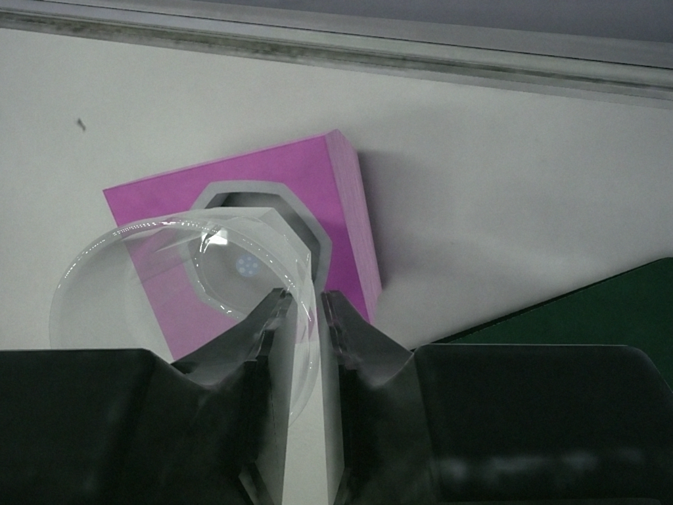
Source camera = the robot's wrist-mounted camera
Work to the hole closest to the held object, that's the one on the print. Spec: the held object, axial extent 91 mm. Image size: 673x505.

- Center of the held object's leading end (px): (248, 264)
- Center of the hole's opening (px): (253, 257)
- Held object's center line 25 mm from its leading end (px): (236, 280)
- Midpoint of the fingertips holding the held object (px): (307, 285)
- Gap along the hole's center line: 8.9 mm
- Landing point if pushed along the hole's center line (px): (254, 258)

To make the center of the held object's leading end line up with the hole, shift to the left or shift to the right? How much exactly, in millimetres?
0.4 mm left

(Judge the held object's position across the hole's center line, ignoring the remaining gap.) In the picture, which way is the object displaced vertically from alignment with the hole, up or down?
Down

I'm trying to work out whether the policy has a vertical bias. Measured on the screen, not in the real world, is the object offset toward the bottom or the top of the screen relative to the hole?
Bottom

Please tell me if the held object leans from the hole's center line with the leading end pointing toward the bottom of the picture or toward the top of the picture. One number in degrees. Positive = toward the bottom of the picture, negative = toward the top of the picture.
4.7

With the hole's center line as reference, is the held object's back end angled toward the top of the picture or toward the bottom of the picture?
Up

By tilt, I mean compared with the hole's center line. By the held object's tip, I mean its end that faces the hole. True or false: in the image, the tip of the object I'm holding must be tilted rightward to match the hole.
True
